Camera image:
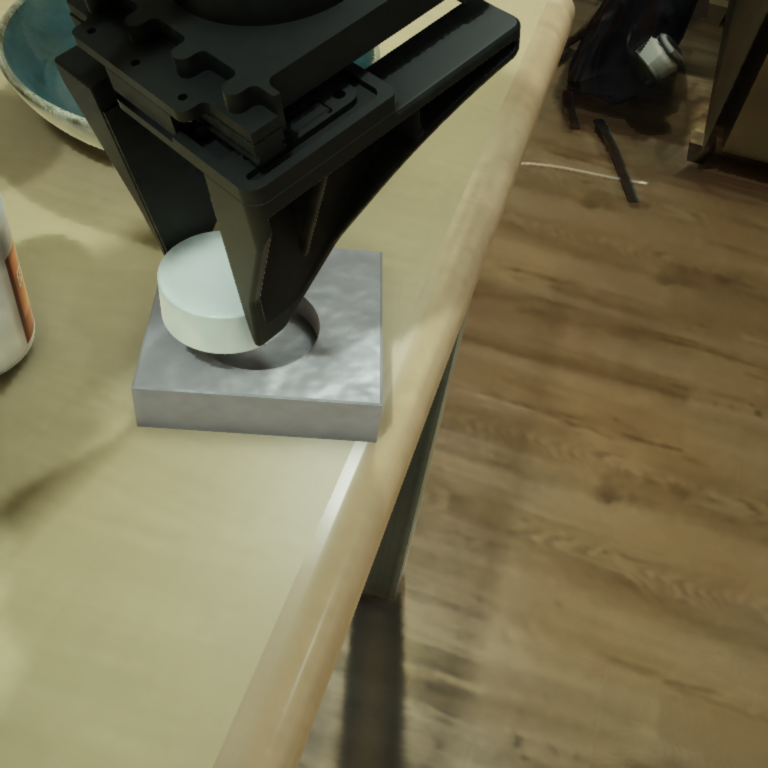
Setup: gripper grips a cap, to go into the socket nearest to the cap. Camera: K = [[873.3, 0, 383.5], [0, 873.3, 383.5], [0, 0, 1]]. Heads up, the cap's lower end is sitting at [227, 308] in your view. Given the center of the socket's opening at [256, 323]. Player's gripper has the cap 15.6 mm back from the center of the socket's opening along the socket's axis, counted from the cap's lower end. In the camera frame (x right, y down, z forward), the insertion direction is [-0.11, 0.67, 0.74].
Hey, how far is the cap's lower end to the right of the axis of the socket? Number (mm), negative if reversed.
-10.3
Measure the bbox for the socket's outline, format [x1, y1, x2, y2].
[192, 281, 319, 369]
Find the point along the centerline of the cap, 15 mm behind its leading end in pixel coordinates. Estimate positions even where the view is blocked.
[224, 275]
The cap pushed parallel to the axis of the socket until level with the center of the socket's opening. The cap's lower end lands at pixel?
[228, 339]
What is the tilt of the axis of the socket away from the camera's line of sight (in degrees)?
45.7°
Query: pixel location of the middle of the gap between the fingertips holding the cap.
[227, 296]
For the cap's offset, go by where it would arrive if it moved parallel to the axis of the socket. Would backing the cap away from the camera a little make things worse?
No
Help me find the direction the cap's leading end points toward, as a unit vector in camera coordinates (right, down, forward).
[-0.09, 0.66, 0.74]
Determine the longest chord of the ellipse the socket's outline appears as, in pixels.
128 px
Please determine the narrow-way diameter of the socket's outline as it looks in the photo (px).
88 px
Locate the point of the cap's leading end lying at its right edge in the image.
[291, 307]
